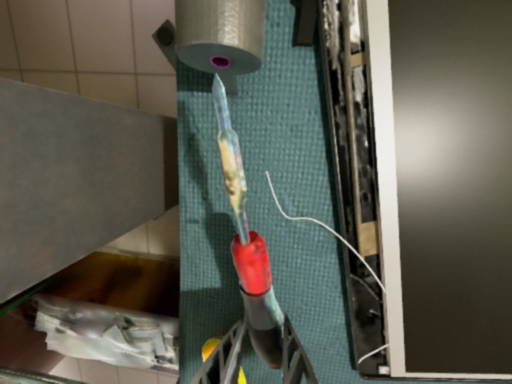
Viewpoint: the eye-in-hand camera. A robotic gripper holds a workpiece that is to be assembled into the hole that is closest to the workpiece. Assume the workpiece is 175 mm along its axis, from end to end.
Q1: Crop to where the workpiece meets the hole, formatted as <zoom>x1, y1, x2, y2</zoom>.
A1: <zoom>140, 10, 270, 140</zoom>
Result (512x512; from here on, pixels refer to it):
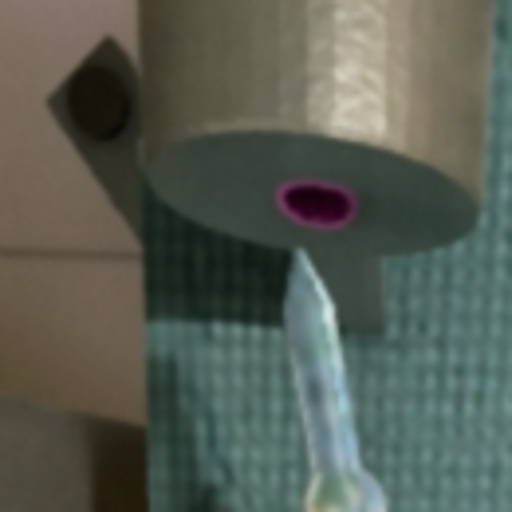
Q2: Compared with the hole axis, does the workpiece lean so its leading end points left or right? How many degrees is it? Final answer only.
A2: Left, 16 deg
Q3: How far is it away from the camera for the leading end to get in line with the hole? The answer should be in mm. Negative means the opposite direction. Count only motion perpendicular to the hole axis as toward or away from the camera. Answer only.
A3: 1.9
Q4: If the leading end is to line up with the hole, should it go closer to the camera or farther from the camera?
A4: Farther
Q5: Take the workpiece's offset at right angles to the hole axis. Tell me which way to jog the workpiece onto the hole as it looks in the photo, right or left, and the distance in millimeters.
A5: Right, 2.0 millimeters
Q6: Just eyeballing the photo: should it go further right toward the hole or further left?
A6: It should go further right.
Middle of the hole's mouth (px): (318, 206)
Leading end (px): (296, 249)
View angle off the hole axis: 72 deg
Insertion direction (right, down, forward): [0.06, -0.97, -0.24]
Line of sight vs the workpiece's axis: 80 deg
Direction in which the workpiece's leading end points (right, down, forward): [-0.19, -0.91, -0.37]
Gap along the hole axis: 4.4 mm
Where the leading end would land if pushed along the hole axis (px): (296, 195)
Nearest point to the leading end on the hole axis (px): (317, 257)
